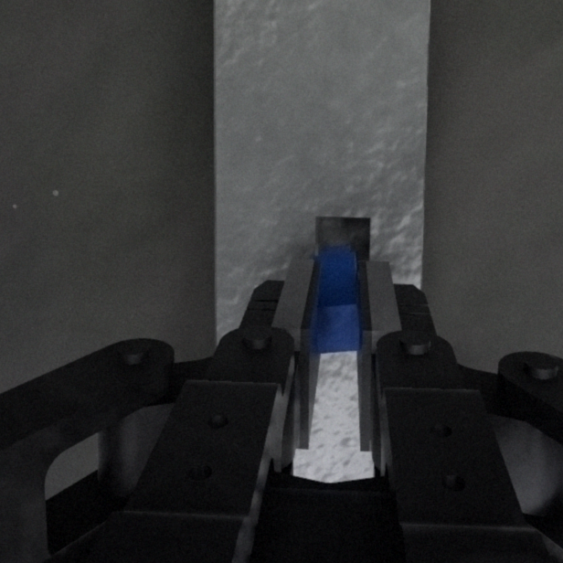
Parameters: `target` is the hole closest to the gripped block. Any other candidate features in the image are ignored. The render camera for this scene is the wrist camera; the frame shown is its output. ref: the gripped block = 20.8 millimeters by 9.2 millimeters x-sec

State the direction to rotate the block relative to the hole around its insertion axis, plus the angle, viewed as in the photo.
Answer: clockwise, 7°

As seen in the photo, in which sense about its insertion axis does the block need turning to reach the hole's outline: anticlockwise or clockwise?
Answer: clockwise

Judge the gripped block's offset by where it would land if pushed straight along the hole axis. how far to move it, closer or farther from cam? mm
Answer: closer, 3.6 mm

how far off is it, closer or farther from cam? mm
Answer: farther, 3.6 mm

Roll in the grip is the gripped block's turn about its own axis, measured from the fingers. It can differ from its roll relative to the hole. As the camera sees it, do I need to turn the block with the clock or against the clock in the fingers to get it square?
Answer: with
